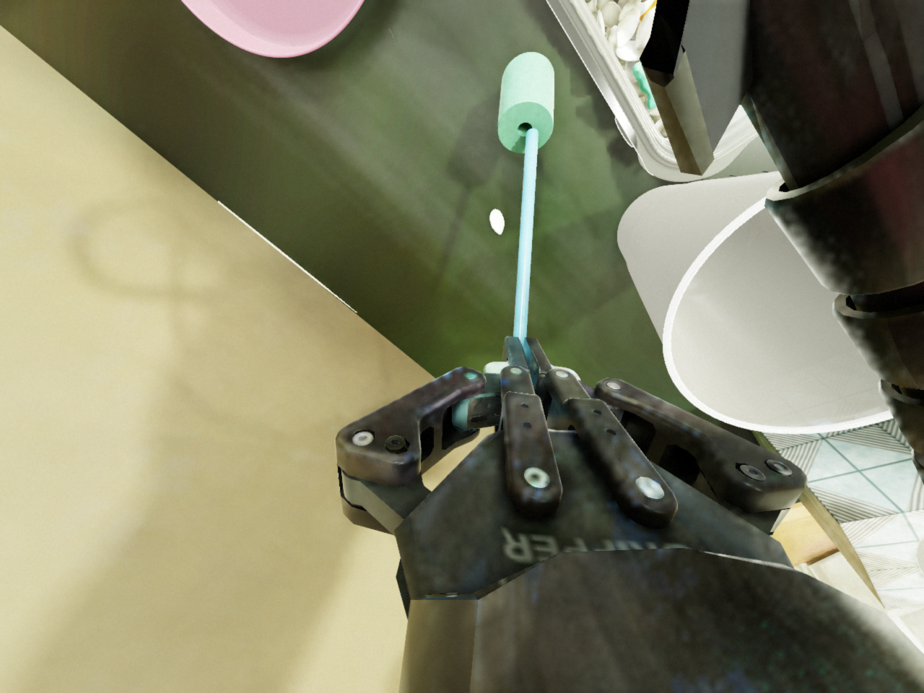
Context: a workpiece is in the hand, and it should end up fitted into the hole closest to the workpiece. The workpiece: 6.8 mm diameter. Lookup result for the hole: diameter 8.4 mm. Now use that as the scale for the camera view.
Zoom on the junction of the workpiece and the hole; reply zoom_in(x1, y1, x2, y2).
zoom_in(490, 90, 590, 190)
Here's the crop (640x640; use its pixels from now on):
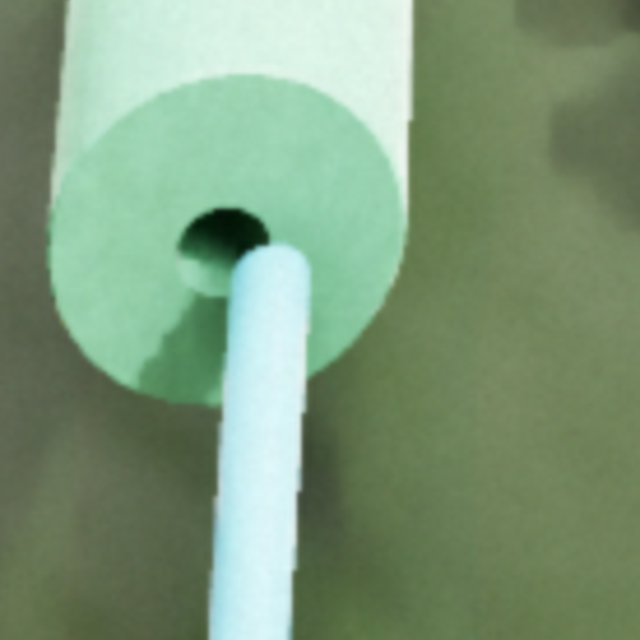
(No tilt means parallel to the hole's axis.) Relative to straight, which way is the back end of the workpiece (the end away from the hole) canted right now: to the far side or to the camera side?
Far side
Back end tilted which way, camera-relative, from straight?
Away from the camera.
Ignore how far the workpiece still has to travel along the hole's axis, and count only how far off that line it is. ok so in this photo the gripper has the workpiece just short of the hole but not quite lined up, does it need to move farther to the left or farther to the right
farther to the left
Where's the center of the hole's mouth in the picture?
(223, 252)
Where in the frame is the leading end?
(271, 267)
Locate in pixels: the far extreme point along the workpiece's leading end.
(269, 296)
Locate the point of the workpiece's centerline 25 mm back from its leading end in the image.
(254, 534)
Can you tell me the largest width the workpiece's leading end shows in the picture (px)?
80 px
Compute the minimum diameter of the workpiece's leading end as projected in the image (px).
59 px
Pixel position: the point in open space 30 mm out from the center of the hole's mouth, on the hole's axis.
(208, 518)
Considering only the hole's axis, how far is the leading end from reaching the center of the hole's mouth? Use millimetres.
2.1 mm
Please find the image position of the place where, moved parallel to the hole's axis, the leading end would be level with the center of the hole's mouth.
(272, 249)
